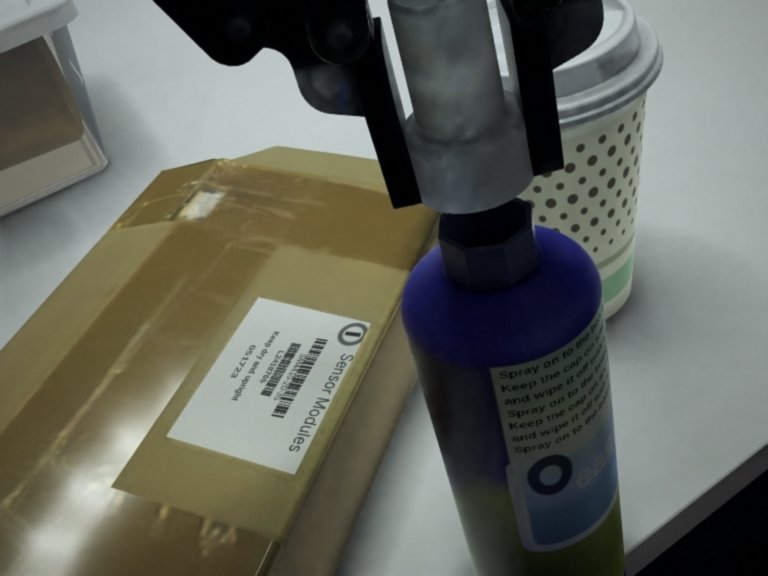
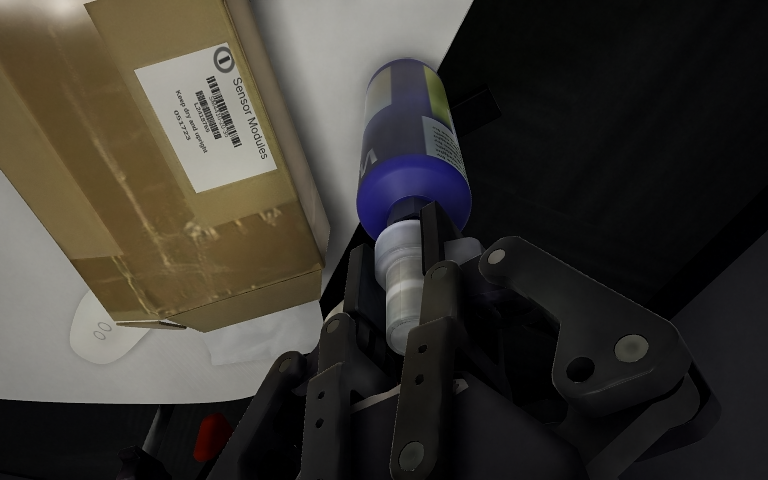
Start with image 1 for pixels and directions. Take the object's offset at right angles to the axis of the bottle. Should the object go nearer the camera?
Yes
